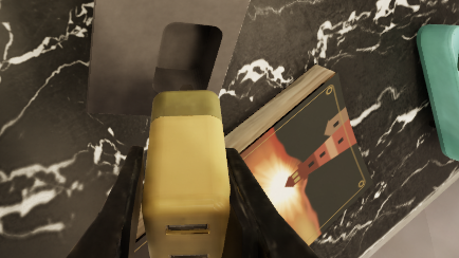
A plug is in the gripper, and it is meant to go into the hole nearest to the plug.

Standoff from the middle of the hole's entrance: 8.4 mm
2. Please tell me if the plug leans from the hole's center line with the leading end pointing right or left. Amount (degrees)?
6.1° right
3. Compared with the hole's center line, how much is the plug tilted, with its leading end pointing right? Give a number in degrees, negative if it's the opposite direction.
6.1
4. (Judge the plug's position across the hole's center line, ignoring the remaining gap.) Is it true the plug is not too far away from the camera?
No
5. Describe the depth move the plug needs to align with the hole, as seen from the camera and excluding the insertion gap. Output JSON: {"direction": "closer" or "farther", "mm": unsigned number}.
{"direction": "closer", "mm": 13.1}
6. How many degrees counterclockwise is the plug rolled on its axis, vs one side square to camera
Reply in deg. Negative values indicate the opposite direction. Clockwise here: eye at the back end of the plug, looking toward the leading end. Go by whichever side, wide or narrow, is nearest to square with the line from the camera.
1.4
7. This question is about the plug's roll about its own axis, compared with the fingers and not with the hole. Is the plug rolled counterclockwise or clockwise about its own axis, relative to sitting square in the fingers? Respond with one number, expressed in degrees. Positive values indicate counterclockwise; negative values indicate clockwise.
6.3
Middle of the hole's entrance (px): (186, 61)
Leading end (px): (187, 95)
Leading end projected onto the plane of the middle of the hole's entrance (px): (185, 83)
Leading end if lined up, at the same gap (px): (188, 73)
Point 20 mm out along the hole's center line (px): (191, 92)
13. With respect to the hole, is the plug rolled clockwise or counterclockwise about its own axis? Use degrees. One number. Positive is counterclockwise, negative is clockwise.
13.2
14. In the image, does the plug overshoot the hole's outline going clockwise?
No.
